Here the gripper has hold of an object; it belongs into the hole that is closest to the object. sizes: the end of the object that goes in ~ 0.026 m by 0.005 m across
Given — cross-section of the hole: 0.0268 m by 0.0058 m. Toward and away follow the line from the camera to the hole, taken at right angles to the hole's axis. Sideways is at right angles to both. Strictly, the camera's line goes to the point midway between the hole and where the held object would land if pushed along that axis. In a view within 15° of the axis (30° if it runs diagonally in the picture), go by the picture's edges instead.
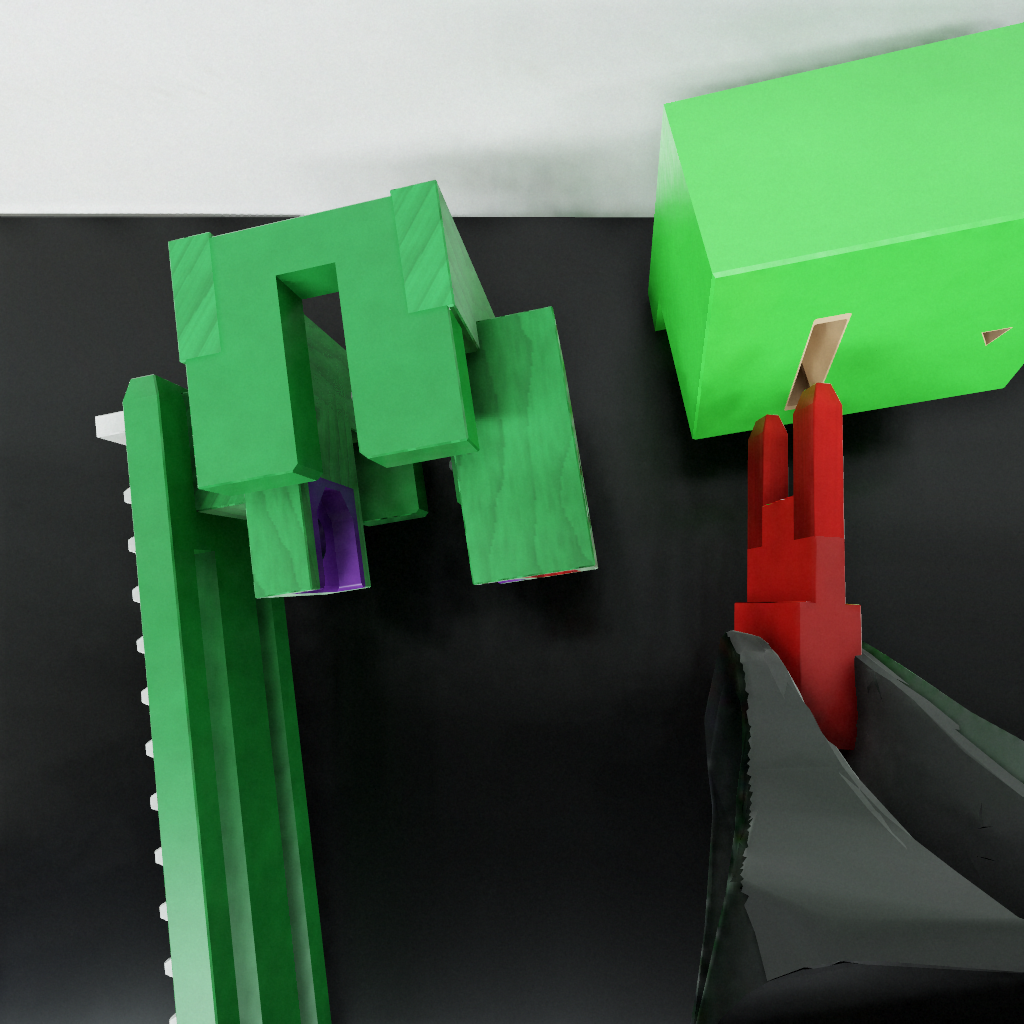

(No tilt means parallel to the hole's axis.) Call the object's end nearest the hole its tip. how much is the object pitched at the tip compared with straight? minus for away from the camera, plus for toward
+11°
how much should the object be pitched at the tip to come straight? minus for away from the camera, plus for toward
-11°
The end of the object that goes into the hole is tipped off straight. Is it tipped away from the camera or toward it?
toward
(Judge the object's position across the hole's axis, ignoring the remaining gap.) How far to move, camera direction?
9 mm away from the camera.
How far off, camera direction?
9 mm too close to the camera.
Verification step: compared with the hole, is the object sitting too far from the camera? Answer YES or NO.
NO
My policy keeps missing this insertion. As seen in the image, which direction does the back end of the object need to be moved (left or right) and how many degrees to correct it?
Right, 16 degrees
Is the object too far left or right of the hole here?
left
